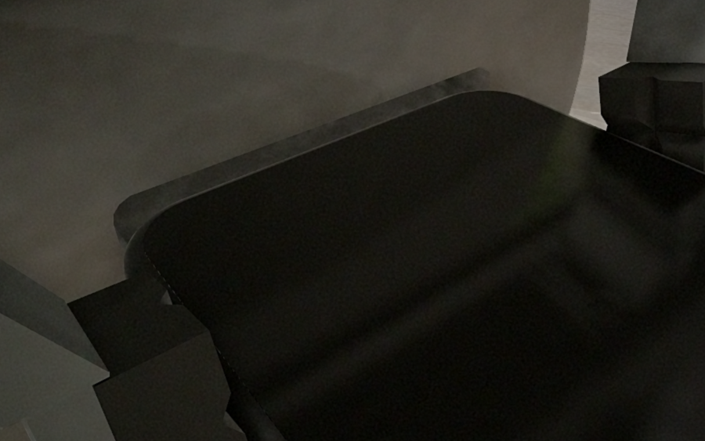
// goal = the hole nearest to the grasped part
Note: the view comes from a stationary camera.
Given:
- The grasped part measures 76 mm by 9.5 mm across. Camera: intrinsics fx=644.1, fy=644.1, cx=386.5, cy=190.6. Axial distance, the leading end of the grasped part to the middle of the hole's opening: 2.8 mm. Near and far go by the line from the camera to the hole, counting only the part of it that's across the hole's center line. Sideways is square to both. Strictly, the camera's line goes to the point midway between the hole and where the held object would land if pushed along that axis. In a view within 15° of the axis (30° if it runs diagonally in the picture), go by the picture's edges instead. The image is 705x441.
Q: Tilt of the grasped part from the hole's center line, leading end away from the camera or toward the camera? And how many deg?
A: Away, 0.8 deg
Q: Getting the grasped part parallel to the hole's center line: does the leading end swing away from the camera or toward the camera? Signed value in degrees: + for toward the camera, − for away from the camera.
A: 0.8
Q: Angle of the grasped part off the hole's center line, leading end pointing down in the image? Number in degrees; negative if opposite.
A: 0.7
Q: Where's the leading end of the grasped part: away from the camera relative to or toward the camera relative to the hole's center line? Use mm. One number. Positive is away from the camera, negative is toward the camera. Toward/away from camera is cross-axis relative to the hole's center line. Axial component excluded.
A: -2.3
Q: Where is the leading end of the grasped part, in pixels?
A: [327, 159]
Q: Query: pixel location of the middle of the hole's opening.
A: [335, 146]
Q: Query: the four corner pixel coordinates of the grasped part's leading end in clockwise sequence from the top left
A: [142, 208], [462, 85], [460, 125], [155, 254]
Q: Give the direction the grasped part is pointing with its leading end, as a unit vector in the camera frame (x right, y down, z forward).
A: [-0.62, -0.42, 0.66]
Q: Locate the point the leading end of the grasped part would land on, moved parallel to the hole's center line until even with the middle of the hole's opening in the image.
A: [318, 153]
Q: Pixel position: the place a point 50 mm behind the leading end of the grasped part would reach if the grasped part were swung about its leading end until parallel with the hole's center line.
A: [562, 329]
